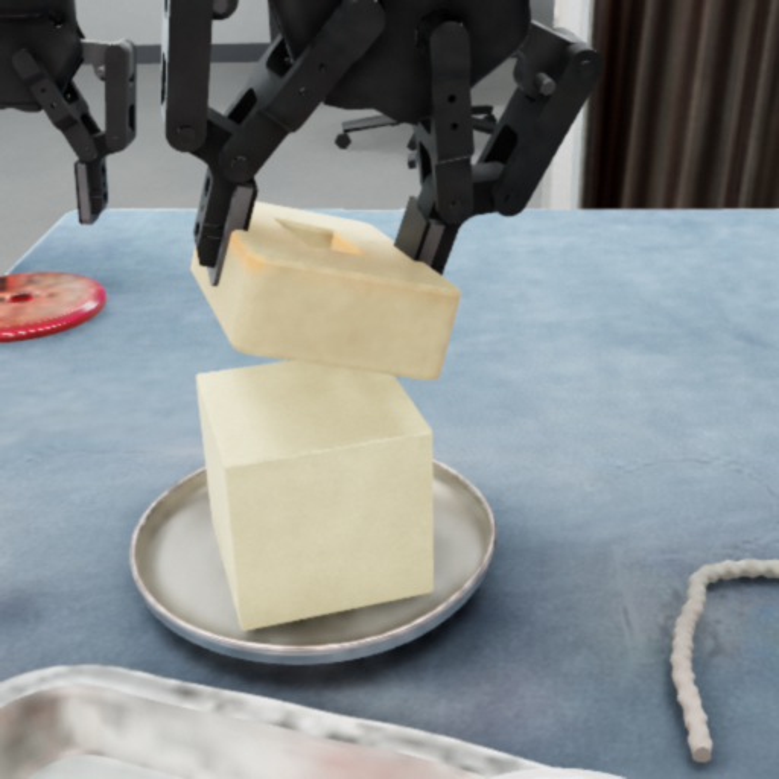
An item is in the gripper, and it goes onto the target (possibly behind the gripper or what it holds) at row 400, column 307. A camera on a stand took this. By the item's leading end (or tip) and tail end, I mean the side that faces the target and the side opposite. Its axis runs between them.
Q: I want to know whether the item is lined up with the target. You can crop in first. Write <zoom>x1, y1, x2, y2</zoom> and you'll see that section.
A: <zoom>100, 130, 520, 550</zoom>
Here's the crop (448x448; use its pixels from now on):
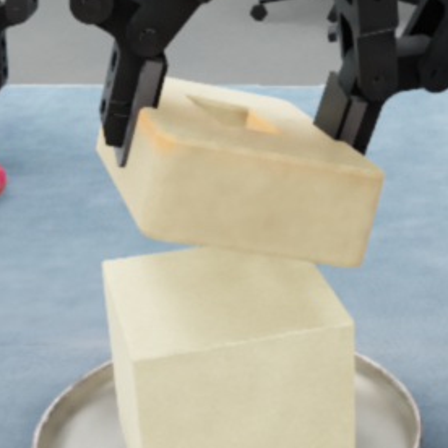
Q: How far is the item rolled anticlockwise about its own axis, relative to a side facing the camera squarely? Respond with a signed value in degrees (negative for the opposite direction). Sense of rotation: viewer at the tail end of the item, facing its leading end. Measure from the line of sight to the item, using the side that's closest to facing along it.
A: 16
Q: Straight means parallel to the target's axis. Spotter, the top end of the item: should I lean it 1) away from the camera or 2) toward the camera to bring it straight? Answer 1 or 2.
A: 2
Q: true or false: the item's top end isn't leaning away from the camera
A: false
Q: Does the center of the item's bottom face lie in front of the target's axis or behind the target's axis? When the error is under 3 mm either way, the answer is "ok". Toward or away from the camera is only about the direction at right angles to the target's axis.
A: behind
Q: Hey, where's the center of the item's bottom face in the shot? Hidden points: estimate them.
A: (217, 205)
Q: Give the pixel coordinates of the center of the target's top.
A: (221, 288)
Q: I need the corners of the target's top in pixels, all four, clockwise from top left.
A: (99, 259), (294, 231), (356, 321), (131, 358)
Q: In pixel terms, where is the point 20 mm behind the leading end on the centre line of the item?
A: (230, 145)
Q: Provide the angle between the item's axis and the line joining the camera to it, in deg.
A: 76
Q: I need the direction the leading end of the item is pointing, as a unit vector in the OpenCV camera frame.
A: [-0.23, 0.93, 0.28]
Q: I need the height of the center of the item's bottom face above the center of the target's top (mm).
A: 26.7
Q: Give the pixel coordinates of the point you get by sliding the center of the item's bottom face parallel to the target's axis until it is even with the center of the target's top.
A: (221, 278)
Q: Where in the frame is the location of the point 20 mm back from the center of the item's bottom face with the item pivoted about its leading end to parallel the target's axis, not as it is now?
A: (214, 147)
